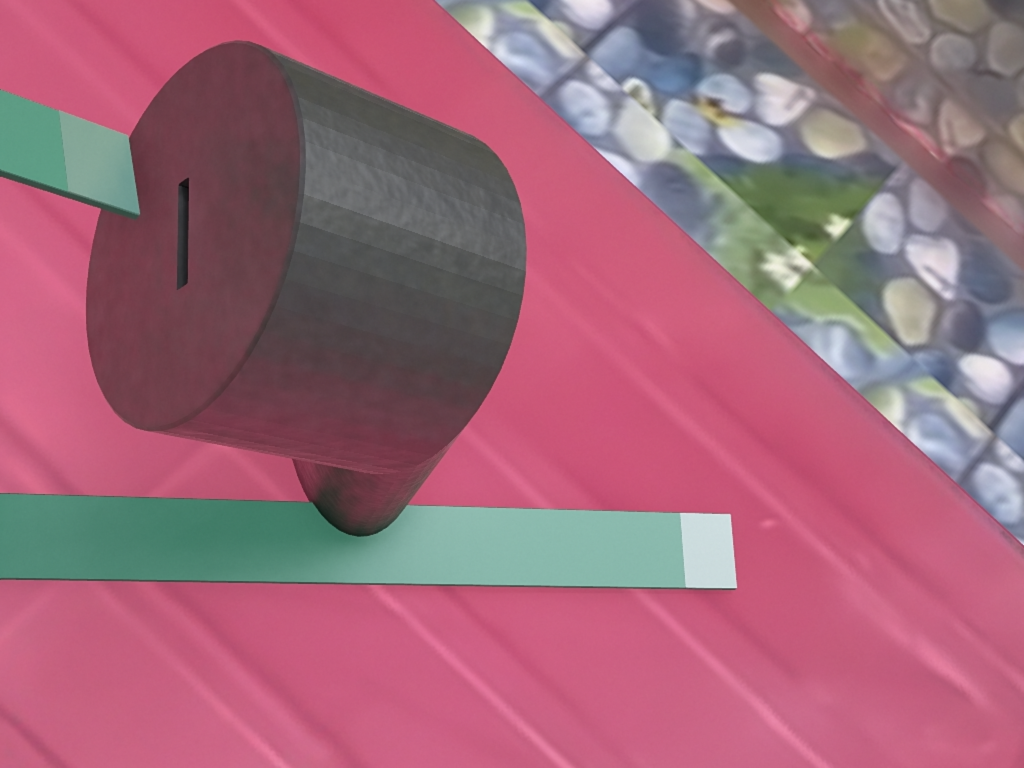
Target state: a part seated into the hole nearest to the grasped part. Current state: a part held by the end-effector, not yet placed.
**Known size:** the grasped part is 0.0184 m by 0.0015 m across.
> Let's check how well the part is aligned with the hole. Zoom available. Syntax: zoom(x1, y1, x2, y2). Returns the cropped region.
zoom(0, 30, 320, 350)
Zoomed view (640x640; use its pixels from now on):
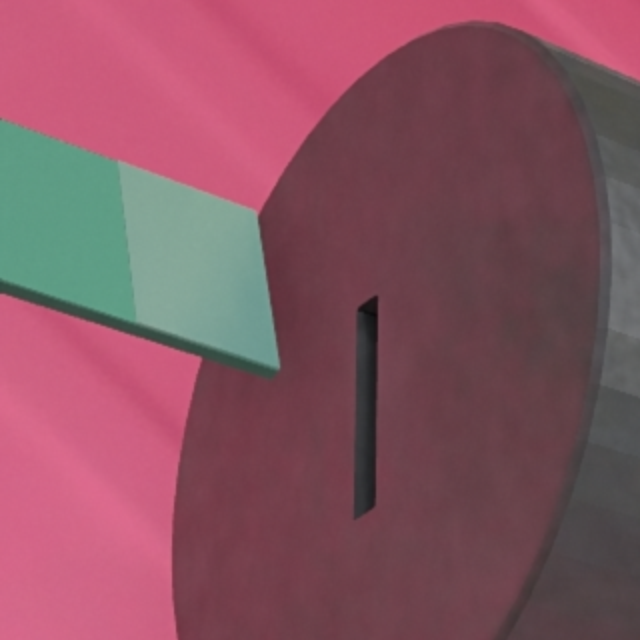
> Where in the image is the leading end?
[263, 293]
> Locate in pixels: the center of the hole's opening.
[366, 405]
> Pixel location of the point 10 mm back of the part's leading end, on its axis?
[156, 256]
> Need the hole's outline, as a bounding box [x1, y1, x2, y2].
[353, 292, 378, 521]
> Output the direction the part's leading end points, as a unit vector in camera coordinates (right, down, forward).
[0.71, 0.20, 0.68]
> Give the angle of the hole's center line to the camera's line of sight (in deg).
62 degrees
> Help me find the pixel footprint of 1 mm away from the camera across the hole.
5.6
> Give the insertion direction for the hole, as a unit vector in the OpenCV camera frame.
[0.72, 0.19, 0.67]
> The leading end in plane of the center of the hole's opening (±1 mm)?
no
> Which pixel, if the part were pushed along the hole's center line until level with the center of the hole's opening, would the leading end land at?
[350, 321]
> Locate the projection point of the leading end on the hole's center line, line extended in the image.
[277, 379]
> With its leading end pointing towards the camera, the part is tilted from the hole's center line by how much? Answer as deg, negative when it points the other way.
0
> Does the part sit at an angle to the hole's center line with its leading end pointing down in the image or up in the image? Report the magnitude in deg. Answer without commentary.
down, 1 degree
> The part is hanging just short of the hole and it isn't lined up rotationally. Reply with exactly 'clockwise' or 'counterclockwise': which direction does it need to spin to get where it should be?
clockwise
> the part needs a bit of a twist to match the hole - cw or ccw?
cw
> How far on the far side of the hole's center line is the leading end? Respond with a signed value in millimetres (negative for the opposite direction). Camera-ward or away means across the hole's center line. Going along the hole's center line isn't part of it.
+7.2
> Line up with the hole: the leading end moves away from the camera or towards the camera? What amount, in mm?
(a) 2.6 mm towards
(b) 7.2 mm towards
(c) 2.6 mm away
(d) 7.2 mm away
b
